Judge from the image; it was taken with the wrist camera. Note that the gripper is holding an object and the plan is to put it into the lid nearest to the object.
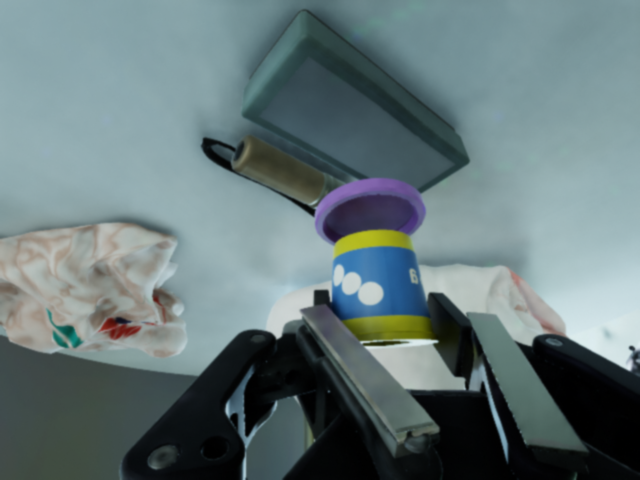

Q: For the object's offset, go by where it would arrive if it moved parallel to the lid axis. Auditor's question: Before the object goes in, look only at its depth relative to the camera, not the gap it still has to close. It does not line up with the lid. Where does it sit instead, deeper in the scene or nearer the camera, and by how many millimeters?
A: Deeper in the scene, 10.8 mm

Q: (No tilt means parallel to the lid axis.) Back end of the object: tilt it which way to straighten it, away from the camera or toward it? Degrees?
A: Toward the camera, 10°

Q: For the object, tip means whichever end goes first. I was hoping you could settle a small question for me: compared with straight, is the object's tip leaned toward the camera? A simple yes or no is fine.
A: Yes

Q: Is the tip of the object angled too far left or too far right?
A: Too far right
